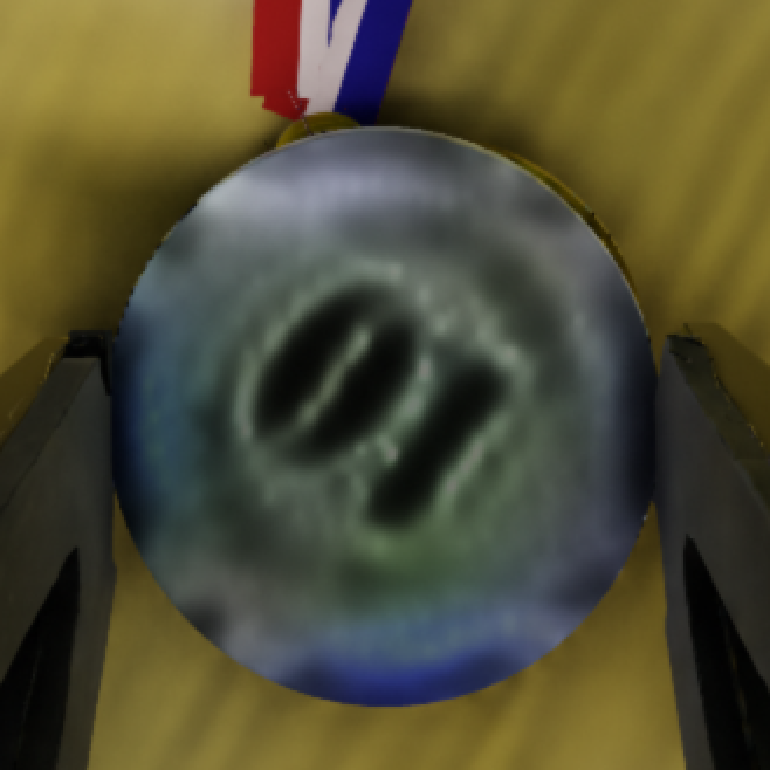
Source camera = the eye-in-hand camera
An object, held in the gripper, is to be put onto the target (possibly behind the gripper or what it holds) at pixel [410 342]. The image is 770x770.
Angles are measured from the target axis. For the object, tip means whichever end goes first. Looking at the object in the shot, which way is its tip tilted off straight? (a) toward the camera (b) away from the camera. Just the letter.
b

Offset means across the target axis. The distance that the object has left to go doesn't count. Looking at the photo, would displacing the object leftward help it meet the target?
No
